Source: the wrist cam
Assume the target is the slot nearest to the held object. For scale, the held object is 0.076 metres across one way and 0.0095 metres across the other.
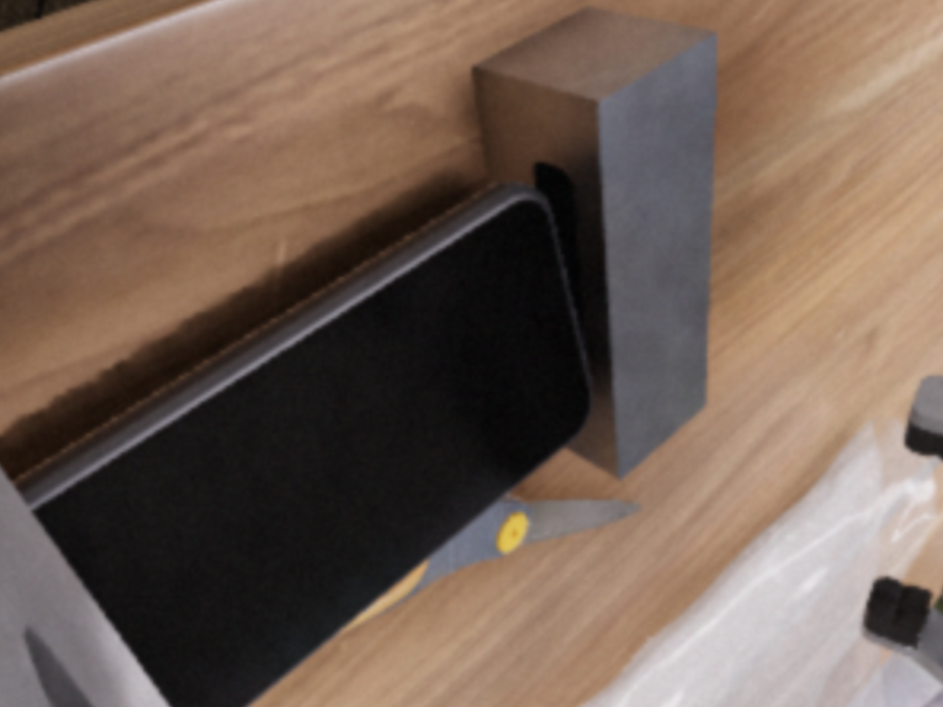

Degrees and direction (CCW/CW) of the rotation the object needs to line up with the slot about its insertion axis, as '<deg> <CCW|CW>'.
9 CW
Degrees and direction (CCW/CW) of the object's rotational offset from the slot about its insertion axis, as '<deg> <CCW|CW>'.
9 CCW
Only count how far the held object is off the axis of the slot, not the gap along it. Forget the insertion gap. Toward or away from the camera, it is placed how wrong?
Too much toward the camera
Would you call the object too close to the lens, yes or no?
Yes
